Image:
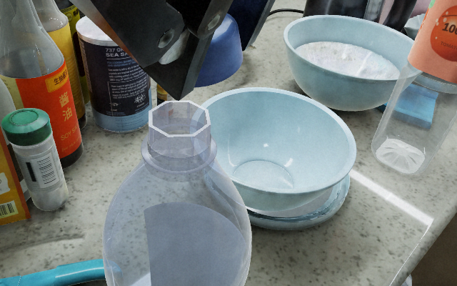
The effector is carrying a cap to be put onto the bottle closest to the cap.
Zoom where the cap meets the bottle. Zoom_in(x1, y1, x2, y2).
zoom_in(100, 0, 270, 170)
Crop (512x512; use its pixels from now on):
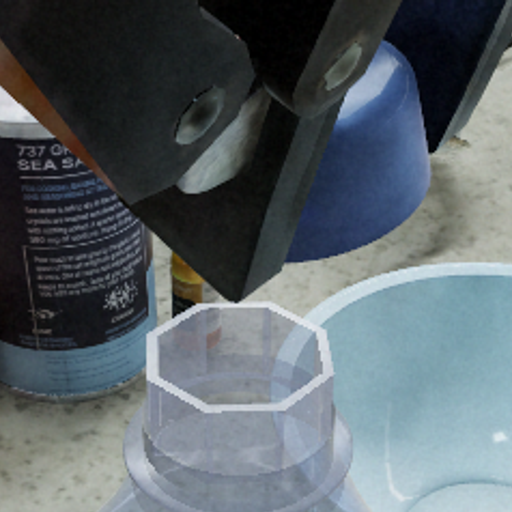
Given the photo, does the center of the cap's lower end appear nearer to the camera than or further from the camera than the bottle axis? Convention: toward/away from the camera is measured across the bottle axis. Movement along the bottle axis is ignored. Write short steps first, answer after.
Bottom at (308, 189), bottle at (239, 353)
Gap along the axis ≈ 22.2 mm
Pushed straight on, it lands at (301, 330)
Its miss has a component of 25.5 px further from the camera
Scale that way ≈ 4.22 px/mm
Offset = 25.5 / 4.22 = 6.0 mm
=> Further
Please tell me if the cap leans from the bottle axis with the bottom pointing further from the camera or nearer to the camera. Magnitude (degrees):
4 deg further
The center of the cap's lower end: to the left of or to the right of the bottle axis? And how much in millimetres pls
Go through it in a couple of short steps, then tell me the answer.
Bottom at (308, 189), bottle at (239, 353)
Gap along the axis ≈ 22.2 mm
Pushed straight on, it lands at (301, 330)
Its miss has a component of 61.5 px to the right
Scale that way ≈ 7.22 px/mm
Offset = 61.5 / 7.22 = 8.5 mm
=> 8.5 mm right
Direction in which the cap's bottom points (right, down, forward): [0.13, 0.70, 0.70]
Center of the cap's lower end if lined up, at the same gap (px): (240, 209)
